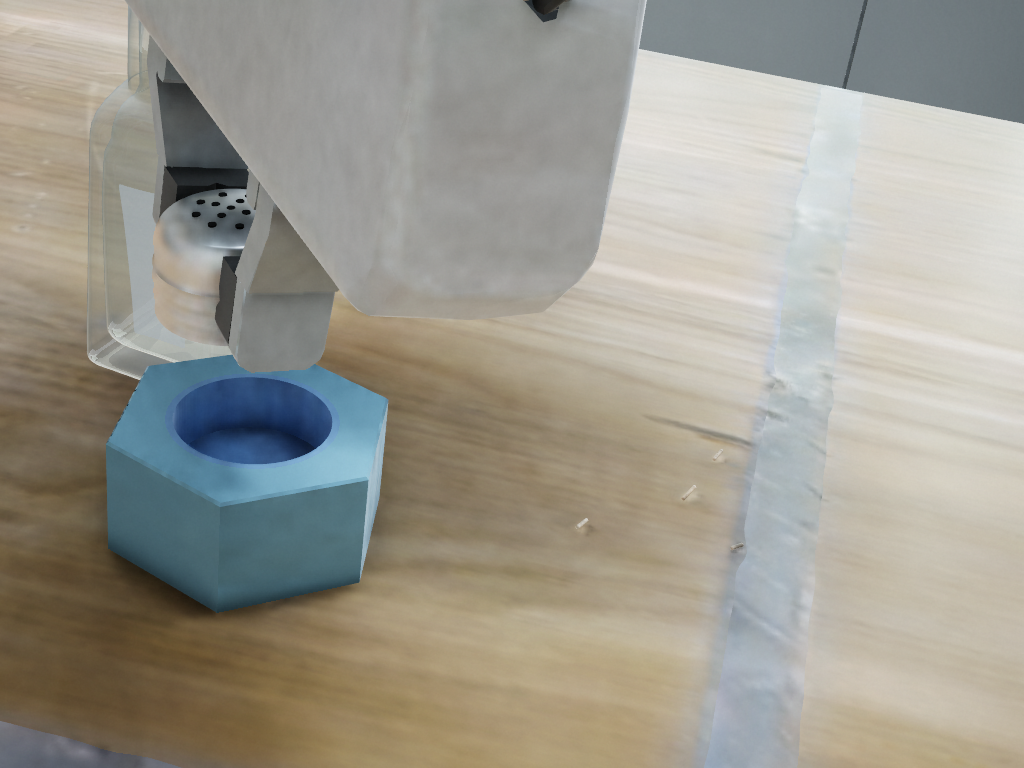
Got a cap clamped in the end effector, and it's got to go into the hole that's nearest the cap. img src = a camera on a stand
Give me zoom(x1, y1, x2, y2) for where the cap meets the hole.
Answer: zoom(0, 70, 430, 500)
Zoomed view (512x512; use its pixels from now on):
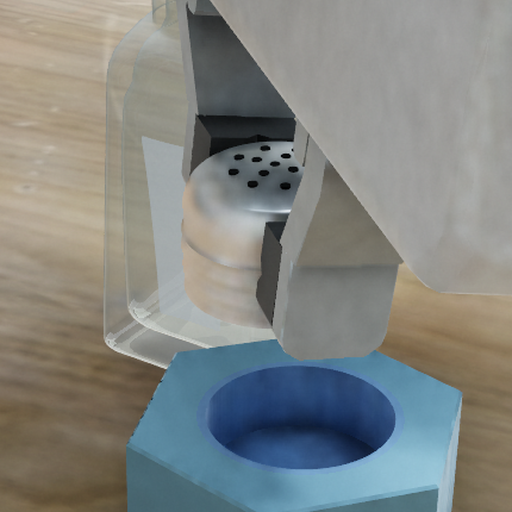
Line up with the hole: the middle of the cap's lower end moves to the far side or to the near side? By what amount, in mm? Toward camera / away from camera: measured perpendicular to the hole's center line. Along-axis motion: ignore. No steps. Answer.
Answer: 6 mm to the near side
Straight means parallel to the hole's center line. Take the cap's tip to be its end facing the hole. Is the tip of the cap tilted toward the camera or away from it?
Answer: away
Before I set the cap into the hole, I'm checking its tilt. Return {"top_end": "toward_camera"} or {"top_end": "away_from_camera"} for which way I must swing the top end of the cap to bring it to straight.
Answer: {"top_end": "away_from_camera"}
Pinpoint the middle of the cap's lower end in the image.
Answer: [279, 278]
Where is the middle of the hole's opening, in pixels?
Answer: [301, 415]
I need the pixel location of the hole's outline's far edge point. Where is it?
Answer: [302, 365]
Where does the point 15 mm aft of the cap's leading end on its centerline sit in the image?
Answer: [276, 203]
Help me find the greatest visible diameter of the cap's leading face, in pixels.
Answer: 190
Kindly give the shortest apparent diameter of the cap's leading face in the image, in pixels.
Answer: 96
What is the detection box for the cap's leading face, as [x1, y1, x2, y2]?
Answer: [184, 233, 373, 328]
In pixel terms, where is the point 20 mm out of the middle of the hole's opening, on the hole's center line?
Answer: [305, 319]
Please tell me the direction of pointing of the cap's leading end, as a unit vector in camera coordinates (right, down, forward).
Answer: [-0.07, 0.83, 0.55]
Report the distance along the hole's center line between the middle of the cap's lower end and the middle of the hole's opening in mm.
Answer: 25 mm
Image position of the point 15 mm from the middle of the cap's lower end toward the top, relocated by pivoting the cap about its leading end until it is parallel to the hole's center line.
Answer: [282, 202]
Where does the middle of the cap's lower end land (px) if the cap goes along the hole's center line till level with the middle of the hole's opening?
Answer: [276, 397]
